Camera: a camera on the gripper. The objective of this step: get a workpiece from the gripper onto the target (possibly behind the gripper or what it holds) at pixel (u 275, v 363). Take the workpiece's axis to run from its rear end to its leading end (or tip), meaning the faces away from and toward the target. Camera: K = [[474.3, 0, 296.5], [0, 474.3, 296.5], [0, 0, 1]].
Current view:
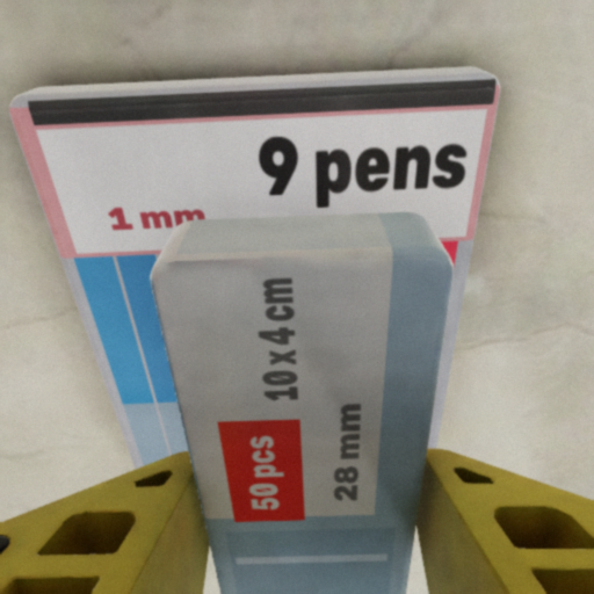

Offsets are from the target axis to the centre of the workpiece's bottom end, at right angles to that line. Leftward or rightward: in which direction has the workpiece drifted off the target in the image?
Rightward

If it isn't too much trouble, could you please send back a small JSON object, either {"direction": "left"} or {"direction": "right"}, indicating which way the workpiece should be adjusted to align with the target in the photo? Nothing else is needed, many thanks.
{"direction": "left"}

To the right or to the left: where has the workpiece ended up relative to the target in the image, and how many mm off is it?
To the right, 7.6 mm

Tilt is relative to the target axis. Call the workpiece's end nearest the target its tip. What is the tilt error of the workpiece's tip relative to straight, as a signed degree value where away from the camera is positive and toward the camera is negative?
+2°

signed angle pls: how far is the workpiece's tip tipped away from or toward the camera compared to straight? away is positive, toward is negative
+2°

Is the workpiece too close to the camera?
Yes.

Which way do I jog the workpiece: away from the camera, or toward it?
away

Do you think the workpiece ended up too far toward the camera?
Yes
